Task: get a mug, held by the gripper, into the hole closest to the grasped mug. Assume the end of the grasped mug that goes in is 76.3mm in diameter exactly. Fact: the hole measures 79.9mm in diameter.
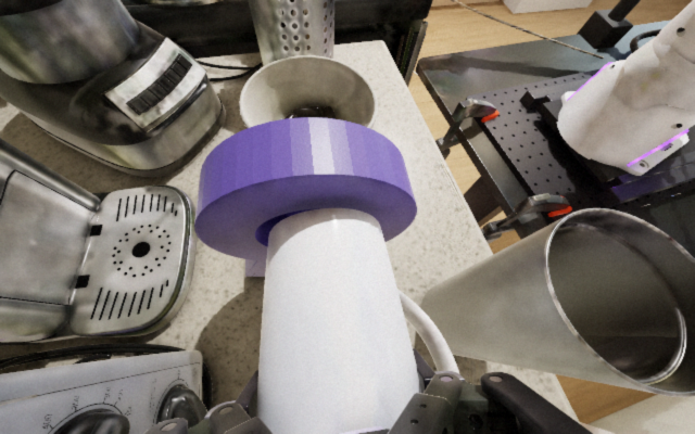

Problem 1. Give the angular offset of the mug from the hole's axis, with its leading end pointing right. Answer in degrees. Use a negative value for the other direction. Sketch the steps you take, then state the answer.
Leading end at x=325, y=230
50 mm back along its center line: x=332, y=309
If it were straight, that would be at x=334, y=308
The difference has a component of 1.5 px left
At about 1.72 px/mm, that's 1.5 / 1.72 = 0.9 mm
Its rear end leans asin(0.9 / 50) = 1° that way, so its leading end points right
So: 1
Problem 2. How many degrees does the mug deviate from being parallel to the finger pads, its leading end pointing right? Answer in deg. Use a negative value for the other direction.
0
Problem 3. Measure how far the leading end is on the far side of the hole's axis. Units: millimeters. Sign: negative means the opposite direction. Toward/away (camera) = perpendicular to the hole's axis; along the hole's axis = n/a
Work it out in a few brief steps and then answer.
Leading end at x=325, y=230, hole at x=313, y=233
Gap along the axis ≈ 4.5 mm
Pushed straight in, it lands at x=324, y=223
Its miss has a component of 8.7 px to the near side
Scale that way ≈ 0.54 px/mm
Offset = 8.7 / 0.54 = 16.1 mm
So: -16.1
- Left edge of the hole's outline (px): x=256, y=239
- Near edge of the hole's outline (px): x=309, y=209
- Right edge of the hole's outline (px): x=367, y=227
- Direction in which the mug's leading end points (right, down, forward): [-0.12, -0.91, 0.41]
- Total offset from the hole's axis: 18.2 mm
